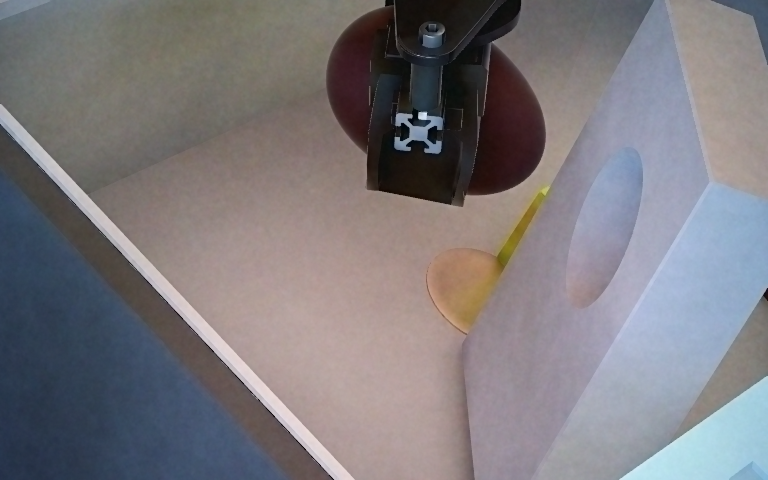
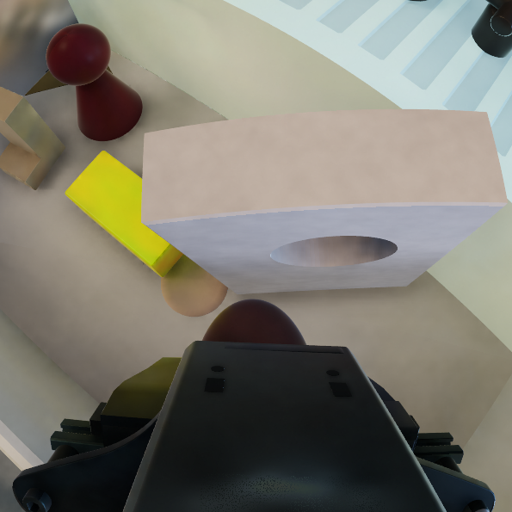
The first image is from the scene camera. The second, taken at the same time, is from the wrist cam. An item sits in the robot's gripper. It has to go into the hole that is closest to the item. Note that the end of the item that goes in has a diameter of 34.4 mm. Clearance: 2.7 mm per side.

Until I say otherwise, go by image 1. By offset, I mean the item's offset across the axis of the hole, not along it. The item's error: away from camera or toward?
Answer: Away from the camera.
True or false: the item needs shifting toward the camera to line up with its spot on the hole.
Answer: True
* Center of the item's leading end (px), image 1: (532, 163)
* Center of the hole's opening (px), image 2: (334, 253)
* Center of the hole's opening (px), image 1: (603, 227)
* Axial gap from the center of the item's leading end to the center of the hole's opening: 1.3 cm
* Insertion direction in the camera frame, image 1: [0.92, 0.30, 0.26]
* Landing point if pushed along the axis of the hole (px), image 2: (249, 262)
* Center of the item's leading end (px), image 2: (251, 301)
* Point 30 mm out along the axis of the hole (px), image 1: (487, 188)
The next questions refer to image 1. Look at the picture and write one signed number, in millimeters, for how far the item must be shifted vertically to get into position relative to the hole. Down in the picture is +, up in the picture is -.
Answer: +9 mm
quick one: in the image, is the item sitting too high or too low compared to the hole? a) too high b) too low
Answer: a
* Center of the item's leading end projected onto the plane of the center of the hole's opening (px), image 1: (581, 180)
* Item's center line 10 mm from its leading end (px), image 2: (252, 331)
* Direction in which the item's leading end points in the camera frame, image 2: [-0.02, -0.95, 0.32]
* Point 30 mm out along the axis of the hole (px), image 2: (339, 350)
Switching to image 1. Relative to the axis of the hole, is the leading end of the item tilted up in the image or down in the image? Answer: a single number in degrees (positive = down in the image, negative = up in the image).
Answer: 12
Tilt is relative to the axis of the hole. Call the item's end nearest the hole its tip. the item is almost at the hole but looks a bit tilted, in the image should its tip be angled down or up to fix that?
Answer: its tip should be angled up.
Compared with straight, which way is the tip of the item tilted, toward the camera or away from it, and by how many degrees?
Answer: Away from the camera, 10°
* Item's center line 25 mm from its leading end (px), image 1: (453, 113)
